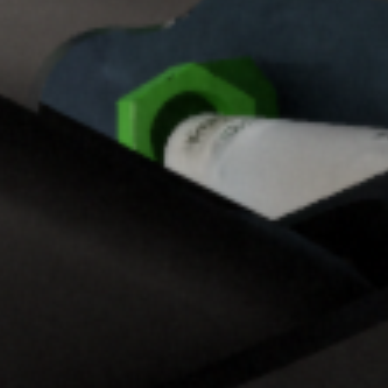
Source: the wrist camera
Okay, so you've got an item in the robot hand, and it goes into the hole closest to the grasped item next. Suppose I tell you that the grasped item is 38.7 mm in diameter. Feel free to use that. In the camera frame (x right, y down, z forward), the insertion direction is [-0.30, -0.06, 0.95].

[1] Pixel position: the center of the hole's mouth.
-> [195, 136]

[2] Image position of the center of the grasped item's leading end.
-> [207, 158]

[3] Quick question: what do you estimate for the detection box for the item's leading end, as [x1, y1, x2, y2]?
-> [163, 113, 249, 203]

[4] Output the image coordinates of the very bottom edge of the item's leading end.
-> [198, 203]

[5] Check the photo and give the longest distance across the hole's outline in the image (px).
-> 94

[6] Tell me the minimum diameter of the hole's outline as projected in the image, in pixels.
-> 89

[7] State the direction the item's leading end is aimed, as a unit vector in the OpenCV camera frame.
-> [-0.28, -0.07, 0.96]

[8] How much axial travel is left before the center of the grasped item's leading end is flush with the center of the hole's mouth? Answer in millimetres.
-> Unclear at this size: probably 0 to 24 mm. A closer look would help.

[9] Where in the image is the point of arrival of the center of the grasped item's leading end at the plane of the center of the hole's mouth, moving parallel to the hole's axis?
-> [206, 158]

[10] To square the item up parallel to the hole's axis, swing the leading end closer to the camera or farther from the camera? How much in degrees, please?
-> 1° closer

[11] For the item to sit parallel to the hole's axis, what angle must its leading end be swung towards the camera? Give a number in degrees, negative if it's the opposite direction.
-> 1

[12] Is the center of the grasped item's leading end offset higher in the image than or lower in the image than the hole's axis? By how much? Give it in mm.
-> 8.4 mm lower

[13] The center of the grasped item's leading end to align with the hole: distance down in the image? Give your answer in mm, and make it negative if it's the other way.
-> -8.4

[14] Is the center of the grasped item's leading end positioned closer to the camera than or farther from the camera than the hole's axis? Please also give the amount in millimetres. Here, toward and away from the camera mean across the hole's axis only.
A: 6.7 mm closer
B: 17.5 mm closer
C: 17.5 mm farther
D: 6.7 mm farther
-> D
